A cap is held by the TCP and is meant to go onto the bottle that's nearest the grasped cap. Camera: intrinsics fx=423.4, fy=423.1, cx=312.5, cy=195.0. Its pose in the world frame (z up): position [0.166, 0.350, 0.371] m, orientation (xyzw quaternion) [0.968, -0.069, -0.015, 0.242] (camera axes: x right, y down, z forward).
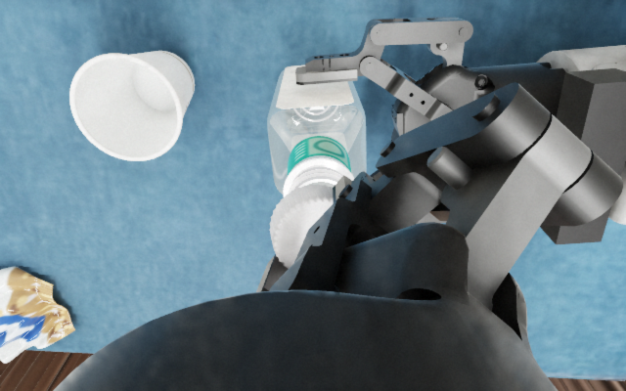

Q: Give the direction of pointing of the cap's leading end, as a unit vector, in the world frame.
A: [-0.19, -0.04, -0.98]

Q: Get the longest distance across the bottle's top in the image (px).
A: 64

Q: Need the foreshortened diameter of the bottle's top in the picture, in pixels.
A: 55

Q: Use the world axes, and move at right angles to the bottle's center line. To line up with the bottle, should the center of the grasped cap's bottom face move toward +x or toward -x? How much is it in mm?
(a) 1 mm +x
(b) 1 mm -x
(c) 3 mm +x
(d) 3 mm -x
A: c

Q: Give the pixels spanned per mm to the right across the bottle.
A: 2.1

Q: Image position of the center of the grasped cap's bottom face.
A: [312, 223]

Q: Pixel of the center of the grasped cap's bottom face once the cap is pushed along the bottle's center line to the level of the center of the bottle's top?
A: [312, 198]

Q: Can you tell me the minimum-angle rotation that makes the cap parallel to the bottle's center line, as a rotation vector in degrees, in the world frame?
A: [2, -11, 0]

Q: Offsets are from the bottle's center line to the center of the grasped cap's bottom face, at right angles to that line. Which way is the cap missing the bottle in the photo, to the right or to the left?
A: It's missing it to the left.

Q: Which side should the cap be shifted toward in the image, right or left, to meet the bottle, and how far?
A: Right, 4 mm

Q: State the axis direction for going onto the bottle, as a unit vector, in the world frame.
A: [0.00, 0.00, -1.00]

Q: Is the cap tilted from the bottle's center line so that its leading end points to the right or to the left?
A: left

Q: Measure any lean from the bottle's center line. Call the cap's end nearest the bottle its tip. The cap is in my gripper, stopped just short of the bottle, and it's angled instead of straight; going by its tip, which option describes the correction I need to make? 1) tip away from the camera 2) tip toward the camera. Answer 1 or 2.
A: 2

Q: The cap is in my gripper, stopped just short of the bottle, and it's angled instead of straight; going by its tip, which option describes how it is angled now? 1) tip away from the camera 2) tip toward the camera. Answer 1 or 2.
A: 1

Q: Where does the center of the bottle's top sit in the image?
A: [320, 207]

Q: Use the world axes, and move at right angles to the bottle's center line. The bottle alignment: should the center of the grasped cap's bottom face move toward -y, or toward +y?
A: -y

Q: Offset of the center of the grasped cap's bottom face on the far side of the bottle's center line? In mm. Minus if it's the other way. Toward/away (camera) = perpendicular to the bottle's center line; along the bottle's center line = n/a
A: -5
